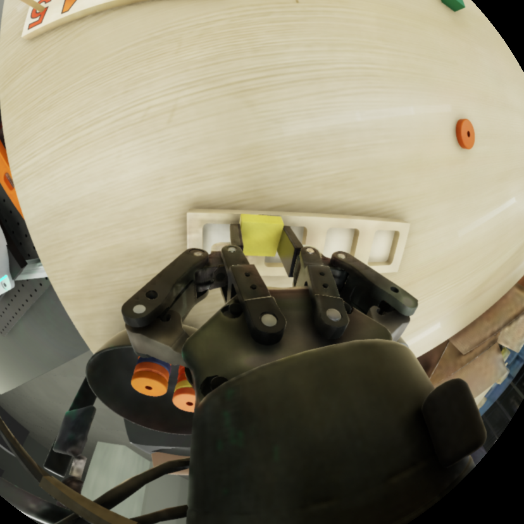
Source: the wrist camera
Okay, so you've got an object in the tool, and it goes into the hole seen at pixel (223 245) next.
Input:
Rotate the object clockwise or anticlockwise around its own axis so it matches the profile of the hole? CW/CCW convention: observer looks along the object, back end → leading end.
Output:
Anticlockwise
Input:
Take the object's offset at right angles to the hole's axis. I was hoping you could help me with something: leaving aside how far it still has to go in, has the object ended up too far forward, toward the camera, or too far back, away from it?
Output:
forward
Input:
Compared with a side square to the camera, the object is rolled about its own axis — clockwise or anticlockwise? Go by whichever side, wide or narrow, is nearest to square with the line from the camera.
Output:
Clockwise
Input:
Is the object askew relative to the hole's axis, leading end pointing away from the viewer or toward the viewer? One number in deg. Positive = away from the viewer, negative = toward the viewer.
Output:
-19
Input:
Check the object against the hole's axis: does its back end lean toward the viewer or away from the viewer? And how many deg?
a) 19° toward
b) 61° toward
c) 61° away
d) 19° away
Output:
d
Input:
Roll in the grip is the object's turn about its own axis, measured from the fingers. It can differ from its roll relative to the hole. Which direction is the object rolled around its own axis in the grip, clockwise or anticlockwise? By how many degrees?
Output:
Clockwise, 2°
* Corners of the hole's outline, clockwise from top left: (202, 223), (245, 224), (242, 266), (202, 265)
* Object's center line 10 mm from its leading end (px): (259, 239)
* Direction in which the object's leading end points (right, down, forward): [-0.01, -0.61, 0.79]
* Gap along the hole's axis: 7.0 mm
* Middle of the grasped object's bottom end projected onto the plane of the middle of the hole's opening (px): (256, 228)
